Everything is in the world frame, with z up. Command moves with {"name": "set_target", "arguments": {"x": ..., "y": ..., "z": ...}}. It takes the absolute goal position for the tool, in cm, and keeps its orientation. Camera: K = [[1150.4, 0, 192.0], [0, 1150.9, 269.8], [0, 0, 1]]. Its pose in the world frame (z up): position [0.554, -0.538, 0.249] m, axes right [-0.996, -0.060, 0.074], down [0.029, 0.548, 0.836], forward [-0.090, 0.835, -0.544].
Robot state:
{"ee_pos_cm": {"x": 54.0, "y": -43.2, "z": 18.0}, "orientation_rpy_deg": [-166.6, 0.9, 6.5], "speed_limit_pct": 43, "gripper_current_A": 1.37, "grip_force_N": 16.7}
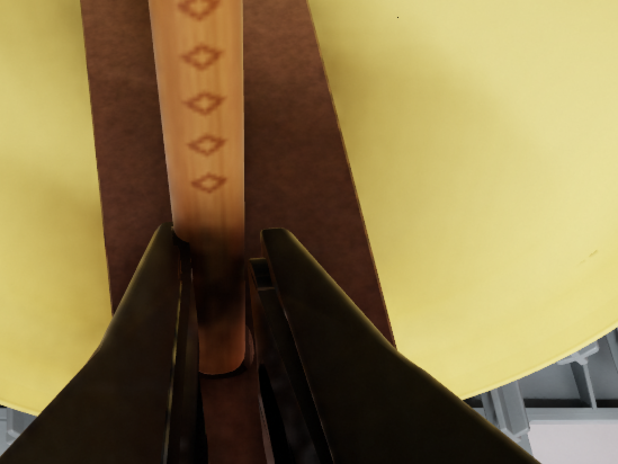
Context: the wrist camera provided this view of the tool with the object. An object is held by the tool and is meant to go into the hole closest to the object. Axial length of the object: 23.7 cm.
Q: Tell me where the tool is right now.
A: {"x": 54.0, "y": -43.2, "z": 18.0}
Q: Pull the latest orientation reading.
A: [-166.6, 0.9, 6.5]
